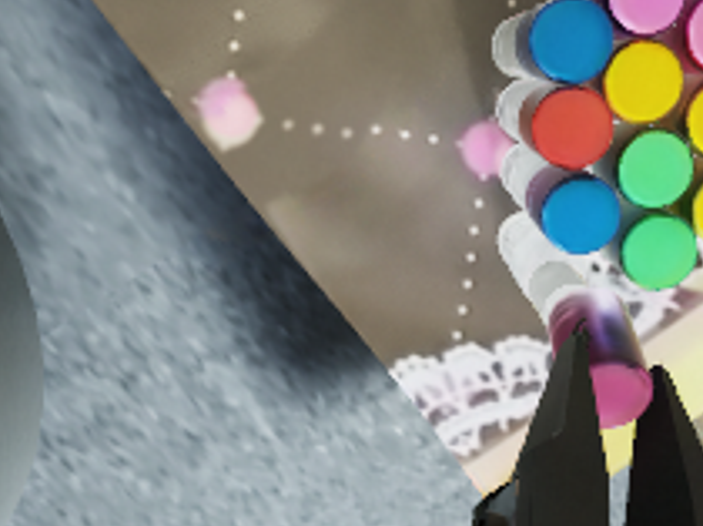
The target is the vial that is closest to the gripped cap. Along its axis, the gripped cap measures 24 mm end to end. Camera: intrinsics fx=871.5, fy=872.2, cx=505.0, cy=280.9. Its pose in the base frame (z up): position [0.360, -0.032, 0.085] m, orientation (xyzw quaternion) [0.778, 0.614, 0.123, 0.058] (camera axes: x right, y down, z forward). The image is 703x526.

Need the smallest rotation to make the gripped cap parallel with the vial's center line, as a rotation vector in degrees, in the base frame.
[-6, -18, 0]
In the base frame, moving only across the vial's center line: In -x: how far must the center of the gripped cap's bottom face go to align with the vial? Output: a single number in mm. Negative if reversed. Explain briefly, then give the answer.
Move right ≈ -2.2 mm, along [0.22, 0.98, 0.00]
Move down in the image ≈ -0.5 mm, along [0.98, -0.22, 0.00]
x: -2.2 × 0.22 + -0.5 × 0.98 = -1.0 mm
Answer: 1.0
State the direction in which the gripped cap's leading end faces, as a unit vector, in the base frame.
[-0.31, 0.10, -0.94]
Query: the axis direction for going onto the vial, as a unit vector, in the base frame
[0.00, 0.00, -1.00]
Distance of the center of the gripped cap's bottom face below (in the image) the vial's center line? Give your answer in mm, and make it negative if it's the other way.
0.5
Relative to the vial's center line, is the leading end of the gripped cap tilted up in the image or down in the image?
up
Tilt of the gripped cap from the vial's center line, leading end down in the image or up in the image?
up
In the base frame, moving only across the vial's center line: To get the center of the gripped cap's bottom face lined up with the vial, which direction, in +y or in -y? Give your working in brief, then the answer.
Move right ≈ -2.2 mm, along [0.22, 0.98, 0.00]
Move down in the image ≈ -0.5 mm, along [0.98, -0.22, 0.00]
y: -2.2 × 0.98 + -0.5 × -0.22 = -2.0 mm
Answer: -y
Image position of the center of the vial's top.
[572, 312]
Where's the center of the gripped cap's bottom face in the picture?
[588, 321]
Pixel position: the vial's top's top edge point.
[573, 283]
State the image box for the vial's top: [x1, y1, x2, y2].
[543, 283, 602, 341]
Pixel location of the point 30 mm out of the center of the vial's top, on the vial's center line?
[605, 359]
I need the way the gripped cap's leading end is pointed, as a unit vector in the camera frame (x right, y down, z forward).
[-0.08, -0.55, 0.83]
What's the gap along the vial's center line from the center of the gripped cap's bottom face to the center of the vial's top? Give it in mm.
5.2 mm
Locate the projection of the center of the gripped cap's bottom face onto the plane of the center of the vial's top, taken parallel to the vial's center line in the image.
[583, 314]
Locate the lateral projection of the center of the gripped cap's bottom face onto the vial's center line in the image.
[577, 319]
